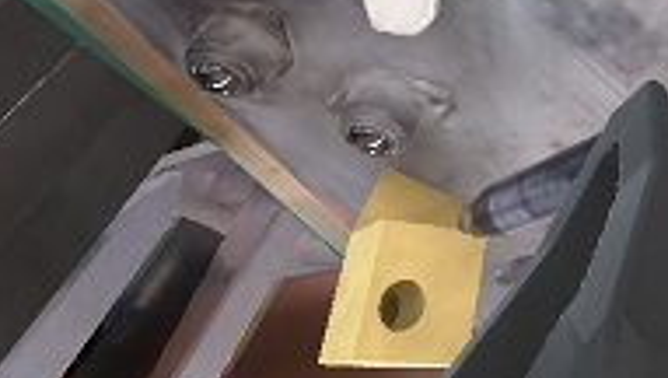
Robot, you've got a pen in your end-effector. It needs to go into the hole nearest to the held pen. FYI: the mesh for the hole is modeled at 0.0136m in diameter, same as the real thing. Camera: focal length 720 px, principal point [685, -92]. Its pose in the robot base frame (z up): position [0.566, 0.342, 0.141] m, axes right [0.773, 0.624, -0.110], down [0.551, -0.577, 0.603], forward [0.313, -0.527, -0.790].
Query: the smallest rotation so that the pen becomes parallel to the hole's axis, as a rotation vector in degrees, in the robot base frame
[0, 0, 0]
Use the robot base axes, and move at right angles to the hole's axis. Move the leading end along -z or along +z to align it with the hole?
+z
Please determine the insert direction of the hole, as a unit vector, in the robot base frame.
[0.00, -0.98, -0.20]
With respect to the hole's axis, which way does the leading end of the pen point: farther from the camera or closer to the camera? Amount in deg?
0°
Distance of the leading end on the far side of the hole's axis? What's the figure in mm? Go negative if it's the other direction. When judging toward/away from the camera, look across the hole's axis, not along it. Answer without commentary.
14.6
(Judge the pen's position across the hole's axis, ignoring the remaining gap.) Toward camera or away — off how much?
14.6 mm away from the camera.
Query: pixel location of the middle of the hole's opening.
[402, 305]
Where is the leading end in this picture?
[460, 226]
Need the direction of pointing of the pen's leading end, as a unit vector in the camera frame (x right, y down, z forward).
[-0.58, 0.45, 0.68]
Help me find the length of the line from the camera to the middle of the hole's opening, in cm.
26.0 cm
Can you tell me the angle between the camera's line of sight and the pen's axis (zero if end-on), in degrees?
22°
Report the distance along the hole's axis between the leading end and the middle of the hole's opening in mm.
Unclear at this size: about 0 to 24 mm. A closer look would settle it.
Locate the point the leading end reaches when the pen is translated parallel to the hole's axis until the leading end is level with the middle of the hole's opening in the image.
[441, 233]
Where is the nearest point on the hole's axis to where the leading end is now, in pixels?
[421, 300]
